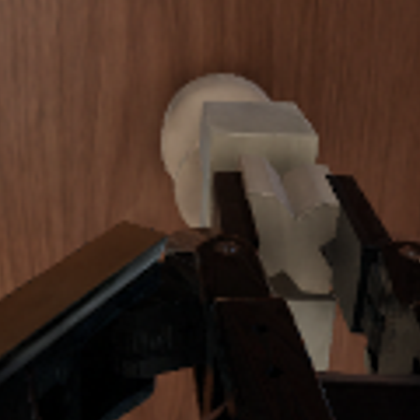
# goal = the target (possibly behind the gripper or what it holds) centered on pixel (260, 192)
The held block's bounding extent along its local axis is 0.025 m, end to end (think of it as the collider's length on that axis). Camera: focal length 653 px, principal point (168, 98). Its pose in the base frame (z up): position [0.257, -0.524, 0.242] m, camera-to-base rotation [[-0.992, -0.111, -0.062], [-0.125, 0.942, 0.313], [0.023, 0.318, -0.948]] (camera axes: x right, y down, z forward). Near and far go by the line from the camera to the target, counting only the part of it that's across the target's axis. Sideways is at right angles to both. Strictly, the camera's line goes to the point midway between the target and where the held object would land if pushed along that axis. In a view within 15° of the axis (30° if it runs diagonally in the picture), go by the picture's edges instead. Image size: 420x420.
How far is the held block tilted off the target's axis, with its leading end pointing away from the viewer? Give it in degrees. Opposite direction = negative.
3
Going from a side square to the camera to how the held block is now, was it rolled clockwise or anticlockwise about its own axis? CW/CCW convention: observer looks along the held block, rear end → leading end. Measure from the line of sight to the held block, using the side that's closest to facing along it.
Clockwise
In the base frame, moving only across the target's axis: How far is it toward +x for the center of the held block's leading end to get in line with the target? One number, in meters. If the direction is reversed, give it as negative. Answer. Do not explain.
0.0029
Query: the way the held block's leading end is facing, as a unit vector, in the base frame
[-0.04, 0.04, -1.00]
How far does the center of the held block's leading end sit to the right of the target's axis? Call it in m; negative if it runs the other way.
0.0028
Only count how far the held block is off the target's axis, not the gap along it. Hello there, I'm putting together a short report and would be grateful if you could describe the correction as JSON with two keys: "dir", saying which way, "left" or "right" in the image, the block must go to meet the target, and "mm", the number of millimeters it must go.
{"dir": "left", "mm": 2.8}
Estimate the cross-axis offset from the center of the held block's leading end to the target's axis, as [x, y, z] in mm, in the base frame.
[2.9, 0.6, 0.0]
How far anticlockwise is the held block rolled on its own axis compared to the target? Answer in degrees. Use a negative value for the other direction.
-6
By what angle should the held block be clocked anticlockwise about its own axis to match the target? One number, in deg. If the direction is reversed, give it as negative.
6
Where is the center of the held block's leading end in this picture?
(274, 199)
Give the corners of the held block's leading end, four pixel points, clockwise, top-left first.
(238, 152), (327, 165), (308, 245), (222, 233)
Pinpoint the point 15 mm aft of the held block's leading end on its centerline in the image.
(282, 225)
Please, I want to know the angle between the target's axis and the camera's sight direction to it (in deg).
28°
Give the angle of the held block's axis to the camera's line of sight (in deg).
26°
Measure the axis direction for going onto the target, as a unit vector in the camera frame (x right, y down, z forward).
[-0.02, -0.32, 0.95]
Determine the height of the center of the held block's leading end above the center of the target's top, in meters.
0.0048 m
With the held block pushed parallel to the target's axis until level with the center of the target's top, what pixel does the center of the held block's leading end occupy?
(271, 191)
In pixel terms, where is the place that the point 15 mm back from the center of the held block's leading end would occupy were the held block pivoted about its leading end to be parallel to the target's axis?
(285, 227)
